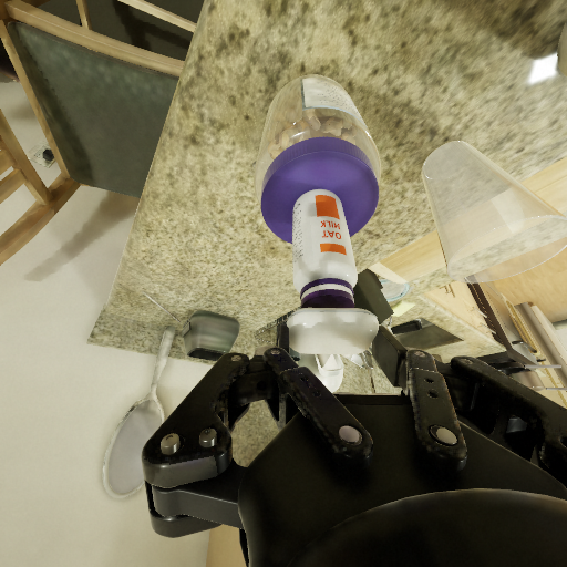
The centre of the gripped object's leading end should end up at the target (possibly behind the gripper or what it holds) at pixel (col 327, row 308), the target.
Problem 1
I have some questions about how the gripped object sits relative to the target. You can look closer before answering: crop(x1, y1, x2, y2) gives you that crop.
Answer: crop(280, 250, 420, 390)
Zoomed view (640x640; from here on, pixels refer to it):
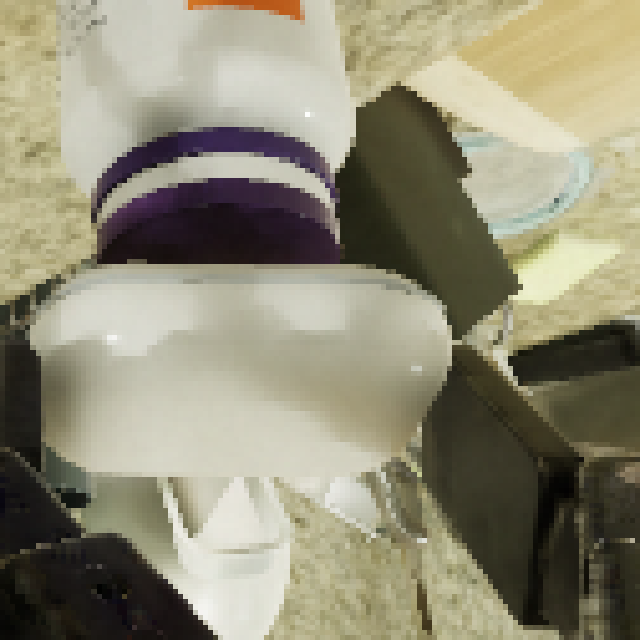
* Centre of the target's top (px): (216,267)
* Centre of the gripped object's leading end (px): (224,323)
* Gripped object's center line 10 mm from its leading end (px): (230,381)
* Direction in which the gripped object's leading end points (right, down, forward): [0.03, -0.76, 0.65]
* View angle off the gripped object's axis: 58°
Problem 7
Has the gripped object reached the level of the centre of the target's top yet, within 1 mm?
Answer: No
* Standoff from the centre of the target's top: 10 mm
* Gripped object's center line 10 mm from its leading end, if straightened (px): (230,384)
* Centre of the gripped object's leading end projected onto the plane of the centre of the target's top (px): (218,267)
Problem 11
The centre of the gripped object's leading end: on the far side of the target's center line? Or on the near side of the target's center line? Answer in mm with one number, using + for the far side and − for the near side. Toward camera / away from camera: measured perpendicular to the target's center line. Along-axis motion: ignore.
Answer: 0
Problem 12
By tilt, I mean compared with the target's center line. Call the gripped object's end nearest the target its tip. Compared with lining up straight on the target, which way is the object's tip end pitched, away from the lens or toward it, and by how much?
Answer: Away from the lens, 8°
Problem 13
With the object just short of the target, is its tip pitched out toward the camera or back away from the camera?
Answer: Back away from the camera
